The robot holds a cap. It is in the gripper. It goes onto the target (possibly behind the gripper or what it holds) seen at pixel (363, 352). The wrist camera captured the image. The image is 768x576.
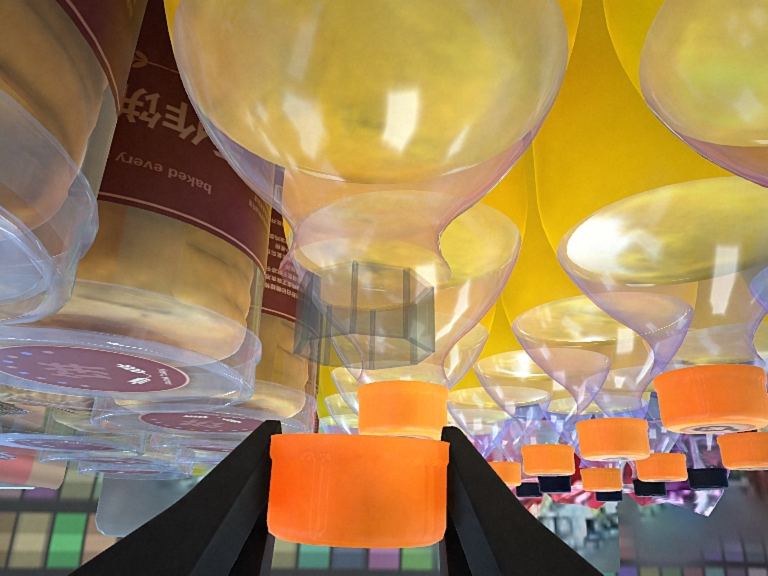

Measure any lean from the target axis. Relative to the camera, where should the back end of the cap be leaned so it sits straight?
Toward the camera
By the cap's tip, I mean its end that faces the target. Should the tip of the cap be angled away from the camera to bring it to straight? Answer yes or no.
yes
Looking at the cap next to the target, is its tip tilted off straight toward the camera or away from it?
Its tip is tilted off toward the camera.
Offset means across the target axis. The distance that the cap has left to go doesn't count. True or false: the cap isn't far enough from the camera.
False
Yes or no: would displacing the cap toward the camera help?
Yes
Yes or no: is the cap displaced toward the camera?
No
